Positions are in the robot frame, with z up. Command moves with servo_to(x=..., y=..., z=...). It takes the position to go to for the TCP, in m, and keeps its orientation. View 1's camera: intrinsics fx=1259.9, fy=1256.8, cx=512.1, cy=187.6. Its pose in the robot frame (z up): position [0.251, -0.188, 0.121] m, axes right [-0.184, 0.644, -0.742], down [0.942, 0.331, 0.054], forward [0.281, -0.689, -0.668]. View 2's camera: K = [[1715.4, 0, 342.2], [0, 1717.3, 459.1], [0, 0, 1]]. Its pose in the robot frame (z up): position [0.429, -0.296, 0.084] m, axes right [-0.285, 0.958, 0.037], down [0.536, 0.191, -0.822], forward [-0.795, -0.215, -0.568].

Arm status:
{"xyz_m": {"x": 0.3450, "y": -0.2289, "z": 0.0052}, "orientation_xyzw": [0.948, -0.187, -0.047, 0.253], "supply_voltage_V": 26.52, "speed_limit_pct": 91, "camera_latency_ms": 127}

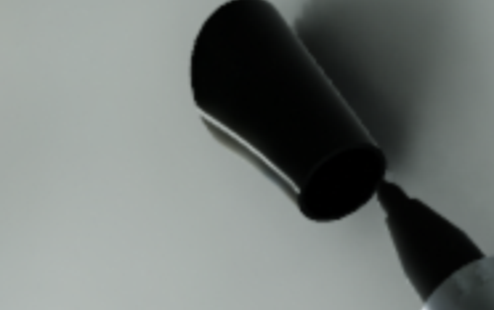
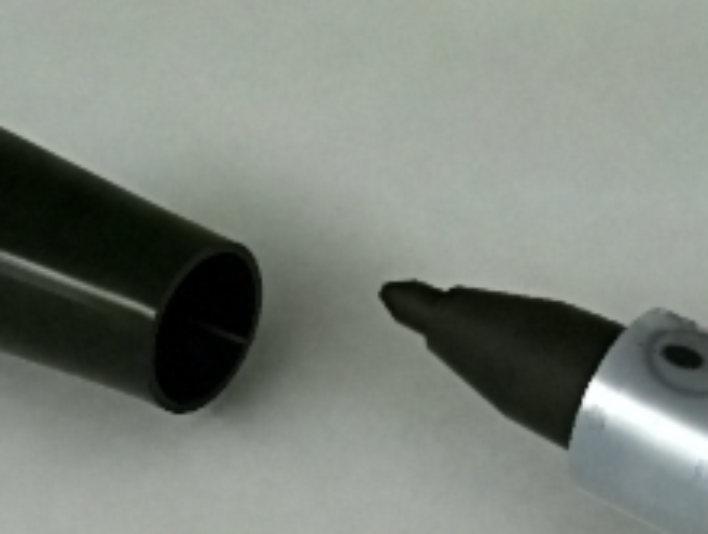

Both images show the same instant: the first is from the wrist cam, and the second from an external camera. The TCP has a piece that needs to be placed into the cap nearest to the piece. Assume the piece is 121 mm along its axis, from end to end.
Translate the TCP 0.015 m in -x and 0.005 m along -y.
servo_to(x=0.3300, y=-0.2339, z=0.0052)
